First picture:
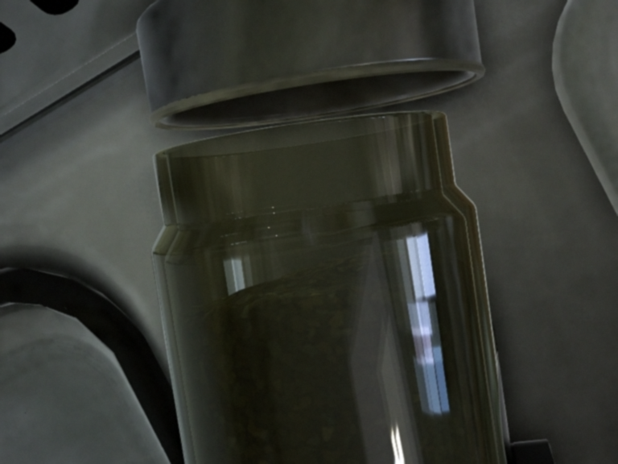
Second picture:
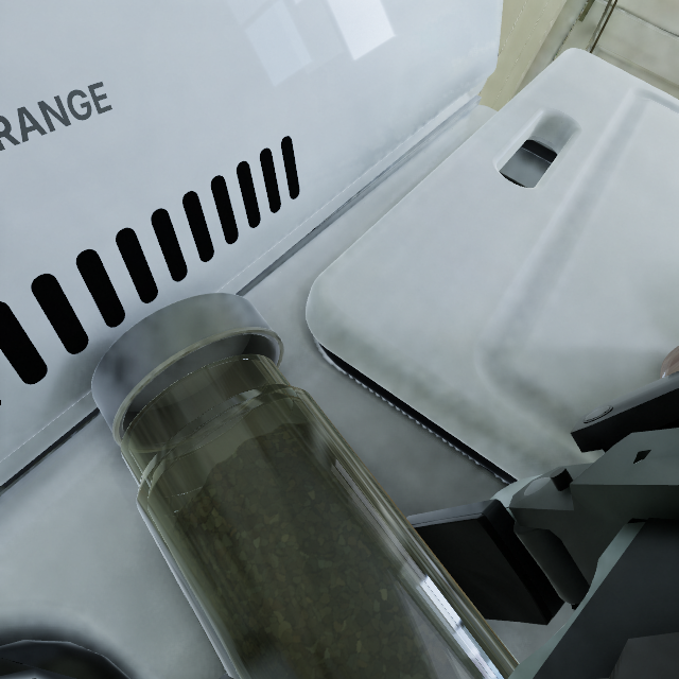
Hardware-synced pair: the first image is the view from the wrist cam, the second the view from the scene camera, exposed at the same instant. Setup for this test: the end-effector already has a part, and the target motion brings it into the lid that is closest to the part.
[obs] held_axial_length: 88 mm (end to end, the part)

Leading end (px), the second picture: (203, 410)
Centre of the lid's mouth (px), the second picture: (206, 393)
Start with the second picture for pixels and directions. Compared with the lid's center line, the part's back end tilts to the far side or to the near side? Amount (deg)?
Near side, 1°
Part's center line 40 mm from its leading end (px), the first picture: (340, 416)
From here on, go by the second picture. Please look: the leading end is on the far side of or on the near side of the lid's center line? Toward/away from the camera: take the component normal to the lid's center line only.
Near side
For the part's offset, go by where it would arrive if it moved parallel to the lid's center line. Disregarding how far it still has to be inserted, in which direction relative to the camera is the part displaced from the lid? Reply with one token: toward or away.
toward
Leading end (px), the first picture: (298, 135)
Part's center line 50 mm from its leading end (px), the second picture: (327, 597)
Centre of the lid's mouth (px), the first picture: (315, 102)
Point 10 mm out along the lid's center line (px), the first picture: (326, 174)
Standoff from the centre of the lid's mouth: 4.1 mm
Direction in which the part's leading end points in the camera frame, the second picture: [-0.60, -0.70, 0.38]
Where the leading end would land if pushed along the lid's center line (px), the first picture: (294, 105)
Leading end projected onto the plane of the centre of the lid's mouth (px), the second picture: (195, 398)
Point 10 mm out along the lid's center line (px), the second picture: (227, 425)
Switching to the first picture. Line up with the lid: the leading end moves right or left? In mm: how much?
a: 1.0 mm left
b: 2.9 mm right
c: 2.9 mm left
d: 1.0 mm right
b
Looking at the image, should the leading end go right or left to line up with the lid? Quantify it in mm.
Right, 2.9 mm
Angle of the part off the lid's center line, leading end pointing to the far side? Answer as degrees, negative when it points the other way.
1
